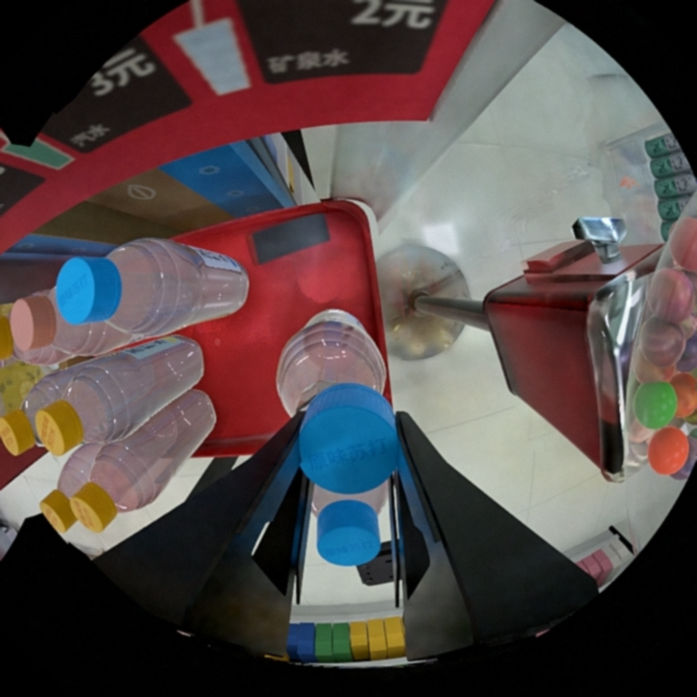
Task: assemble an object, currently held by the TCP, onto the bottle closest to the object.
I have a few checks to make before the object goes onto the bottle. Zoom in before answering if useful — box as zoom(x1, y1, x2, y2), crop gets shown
zoom(280, 310, 460, 490)
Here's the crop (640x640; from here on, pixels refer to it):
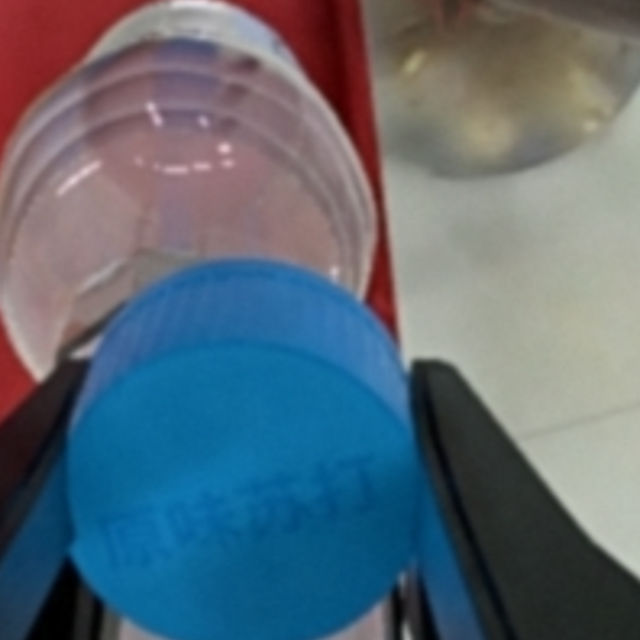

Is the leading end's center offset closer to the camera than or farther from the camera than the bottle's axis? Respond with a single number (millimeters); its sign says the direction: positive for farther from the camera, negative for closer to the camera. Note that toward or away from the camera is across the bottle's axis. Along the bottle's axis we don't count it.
-3.5

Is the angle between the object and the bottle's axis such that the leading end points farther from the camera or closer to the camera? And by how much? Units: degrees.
Farther, 0.5°

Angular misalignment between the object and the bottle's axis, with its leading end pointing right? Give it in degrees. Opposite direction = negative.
3.7

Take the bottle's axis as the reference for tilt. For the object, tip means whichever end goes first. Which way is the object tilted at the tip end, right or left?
Right

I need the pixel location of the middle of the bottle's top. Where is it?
[166, 409]

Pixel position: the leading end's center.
[246, 413]

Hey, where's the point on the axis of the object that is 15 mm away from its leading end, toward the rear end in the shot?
[241, 488]

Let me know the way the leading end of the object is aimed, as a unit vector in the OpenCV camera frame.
[0.03, -0.18, 0.98]

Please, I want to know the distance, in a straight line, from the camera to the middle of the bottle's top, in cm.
11.4 cm

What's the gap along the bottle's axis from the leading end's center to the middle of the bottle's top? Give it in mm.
8.3 mm

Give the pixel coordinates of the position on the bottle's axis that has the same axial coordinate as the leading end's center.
[163, 445]

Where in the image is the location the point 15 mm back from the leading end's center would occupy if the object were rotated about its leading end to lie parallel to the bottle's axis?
[253, 490]

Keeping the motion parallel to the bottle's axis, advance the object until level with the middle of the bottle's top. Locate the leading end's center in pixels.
[243, 378]
